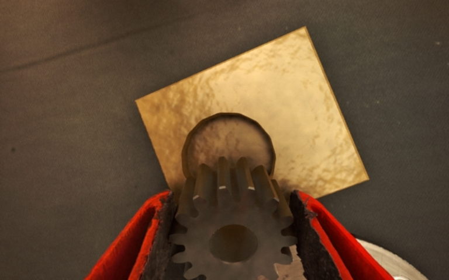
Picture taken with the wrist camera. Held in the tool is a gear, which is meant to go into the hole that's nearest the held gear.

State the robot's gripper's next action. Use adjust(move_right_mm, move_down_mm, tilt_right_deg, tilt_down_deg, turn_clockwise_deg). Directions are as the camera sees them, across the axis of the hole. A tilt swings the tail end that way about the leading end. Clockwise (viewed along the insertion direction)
adjust(-2.2, -17.1, -7, -17, 0)
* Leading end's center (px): (230, 202)
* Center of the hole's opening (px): (227, 159)
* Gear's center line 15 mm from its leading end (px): (232, 224)
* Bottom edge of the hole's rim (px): (227, 206)
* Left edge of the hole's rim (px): (181, 159)
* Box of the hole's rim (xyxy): [181, 112, 275, 206]
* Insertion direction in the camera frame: [0.11, -0.01, 0.99]
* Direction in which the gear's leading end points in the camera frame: [-0.02, -0.30, 0.95]
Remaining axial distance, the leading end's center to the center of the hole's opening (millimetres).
Hard to tell from nearly end-on: probably 7 to 19 mm. A look from the side would settle it.
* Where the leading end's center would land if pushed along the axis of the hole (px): (232, 196)
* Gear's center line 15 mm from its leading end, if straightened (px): (226, 213)
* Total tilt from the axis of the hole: 19 degrees
